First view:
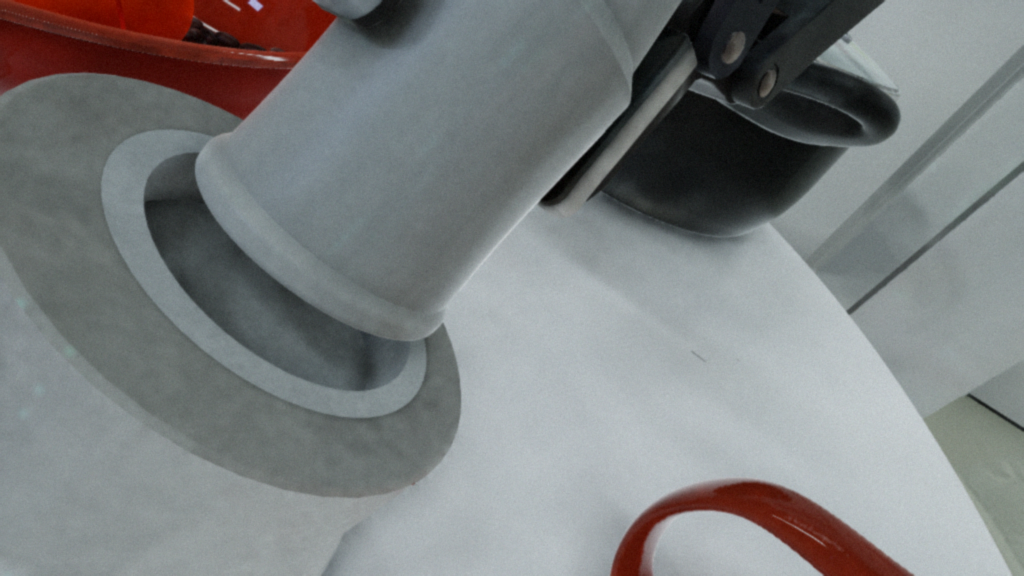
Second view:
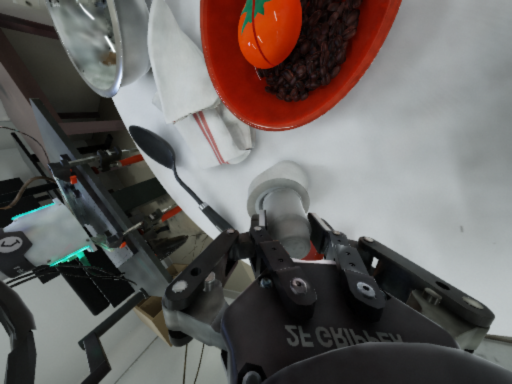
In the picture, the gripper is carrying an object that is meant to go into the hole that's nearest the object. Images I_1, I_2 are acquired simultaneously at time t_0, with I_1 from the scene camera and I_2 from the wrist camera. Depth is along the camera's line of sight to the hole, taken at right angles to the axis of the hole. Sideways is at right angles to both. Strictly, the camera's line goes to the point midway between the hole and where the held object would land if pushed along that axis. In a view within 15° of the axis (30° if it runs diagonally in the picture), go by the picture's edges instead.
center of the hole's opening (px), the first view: [304, 267]
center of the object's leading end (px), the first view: [331, 246]
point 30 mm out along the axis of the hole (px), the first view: [441, 142]
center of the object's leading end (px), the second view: [282, 204]
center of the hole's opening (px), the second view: [278, 206]
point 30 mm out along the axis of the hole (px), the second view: [281, 223]
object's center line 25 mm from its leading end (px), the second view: [285, 216]
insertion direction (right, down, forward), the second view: [0.00, -0.52, 0.86]
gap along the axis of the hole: 2.8 mm
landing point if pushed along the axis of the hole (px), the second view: [281, 203]
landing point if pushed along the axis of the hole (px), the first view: [320, 256]
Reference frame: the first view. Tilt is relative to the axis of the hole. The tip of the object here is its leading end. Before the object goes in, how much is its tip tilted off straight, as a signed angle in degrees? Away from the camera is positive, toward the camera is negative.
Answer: -4°
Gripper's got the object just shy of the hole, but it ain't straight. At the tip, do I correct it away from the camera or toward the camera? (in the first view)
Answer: Away
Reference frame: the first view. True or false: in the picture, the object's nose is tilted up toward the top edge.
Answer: False
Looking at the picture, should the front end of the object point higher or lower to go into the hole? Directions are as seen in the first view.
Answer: higher
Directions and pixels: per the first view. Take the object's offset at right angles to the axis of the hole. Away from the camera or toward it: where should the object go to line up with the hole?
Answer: Toward it
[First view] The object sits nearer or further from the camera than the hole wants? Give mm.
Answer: Further, 6.3 mm.
